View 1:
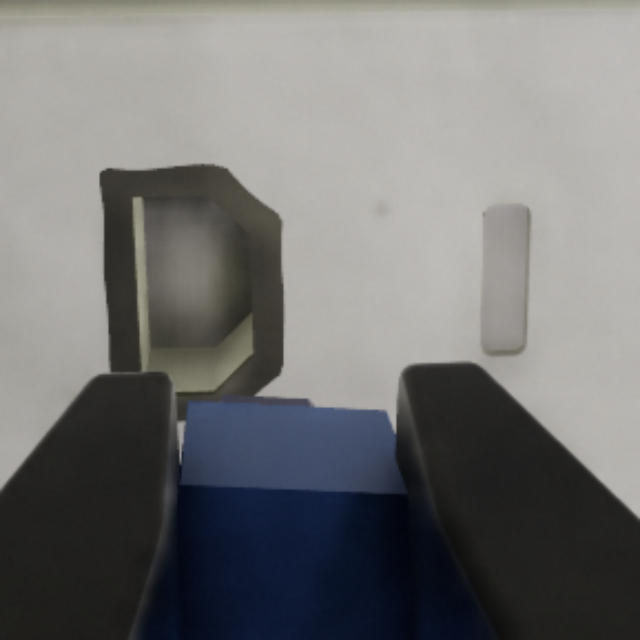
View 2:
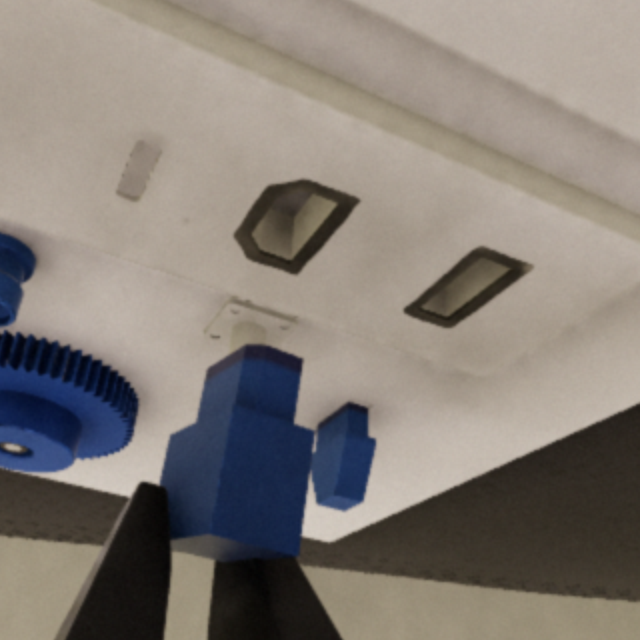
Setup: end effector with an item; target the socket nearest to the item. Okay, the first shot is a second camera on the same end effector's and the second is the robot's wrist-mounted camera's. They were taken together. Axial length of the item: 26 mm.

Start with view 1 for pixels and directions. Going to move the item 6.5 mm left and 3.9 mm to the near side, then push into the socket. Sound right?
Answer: Not yet. Tilt the item's back end 8.7 degrees to the far side, pivoting on its leading end. Then make that move, and push it straight in.
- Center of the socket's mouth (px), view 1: [193, 298]
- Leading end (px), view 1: [272, 516]
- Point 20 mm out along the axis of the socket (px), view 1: [184, 389]
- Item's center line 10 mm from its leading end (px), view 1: [276, 571]
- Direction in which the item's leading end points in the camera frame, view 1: [-0.09, -0.16, 0.98]
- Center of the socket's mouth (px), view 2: [289, 226]
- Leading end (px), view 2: [249, 365]
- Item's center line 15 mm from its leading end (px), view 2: [231, 467]
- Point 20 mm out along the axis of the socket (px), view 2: [281, 322]
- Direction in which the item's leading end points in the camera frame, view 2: [0.17, -0.90, 0.40]
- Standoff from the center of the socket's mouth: 32.1 mm
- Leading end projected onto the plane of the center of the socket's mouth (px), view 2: [267, 199]
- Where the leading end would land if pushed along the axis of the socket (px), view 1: [267, 341]
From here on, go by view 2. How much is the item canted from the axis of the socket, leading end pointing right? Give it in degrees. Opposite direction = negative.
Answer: +4.1
